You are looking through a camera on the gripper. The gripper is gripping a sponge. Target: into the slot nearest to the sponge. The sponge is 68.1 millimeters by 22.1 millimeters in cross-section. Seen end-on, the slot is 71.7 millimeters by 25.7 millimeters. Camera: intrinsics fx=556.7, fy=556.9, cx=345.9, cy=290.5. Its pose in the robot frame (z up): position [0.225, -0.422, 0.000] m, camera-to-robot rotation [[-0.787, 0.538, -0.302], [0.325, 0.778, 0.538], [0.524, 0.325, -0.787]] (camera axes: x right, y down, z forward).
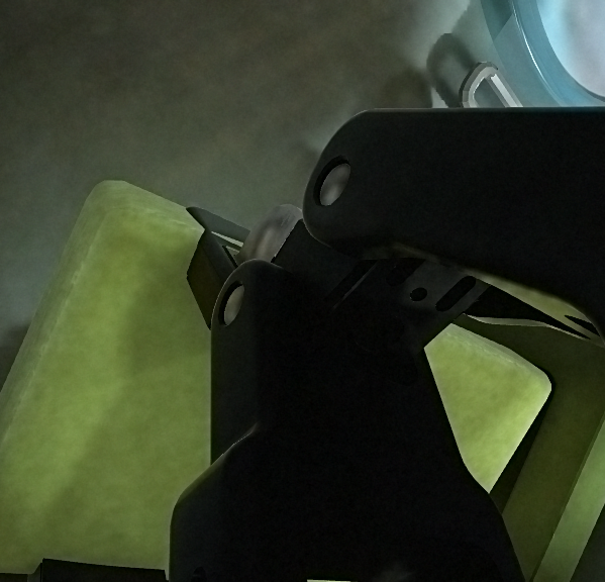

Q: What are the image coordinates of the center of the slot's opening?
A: [472, 474]
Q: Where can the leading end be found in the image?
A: [470, 468]
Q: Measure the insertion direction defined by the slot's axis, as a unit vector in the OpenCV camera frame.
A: [0.74, 0.28, 0.61]
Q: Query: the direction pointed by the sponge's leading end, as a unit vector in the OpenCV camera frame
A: [0.78, 0.32, 0.54]
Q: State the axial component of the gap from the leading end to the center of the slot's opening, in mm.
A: 4.7 mm
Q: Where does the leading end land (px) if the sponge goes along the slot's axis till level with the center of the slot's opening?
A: [481, 470]
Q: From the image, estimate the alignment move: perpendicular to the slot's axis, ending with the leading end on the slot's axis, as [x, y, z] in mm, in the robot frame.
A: [2.0, 1.6, -1.8]
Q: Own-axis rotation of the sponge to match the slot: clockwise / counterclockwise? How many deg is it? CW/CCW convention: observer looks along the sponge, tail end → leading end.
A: counterclockwise, 8 degrees
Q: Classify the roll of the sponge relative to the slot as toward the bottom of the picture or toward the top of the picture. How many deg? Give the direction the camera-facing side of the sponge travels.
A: down, 8 degrees
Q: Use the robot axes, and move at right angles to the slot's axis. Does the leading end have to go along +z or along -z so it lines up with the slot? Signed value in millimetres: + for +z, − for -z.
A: -1.8
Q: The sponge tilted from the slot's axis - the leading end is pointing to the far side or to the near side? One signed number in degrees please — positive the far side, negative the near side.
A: -4
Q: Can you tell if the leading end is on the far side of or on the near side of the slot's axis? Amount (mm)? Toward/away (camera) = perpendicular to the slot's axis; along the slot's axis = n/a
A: near side, 2.8 mm
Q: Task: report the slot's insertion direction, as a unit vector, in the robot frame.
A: [-0.62, 0.78, 0.00]
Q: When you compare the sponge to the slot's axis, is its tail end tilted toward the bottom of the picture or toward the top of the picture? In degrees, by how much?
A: up, 3 degrees
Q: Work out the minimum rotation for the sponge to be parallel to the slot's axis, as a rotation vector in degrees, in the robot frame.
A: [-4, -3, 1]
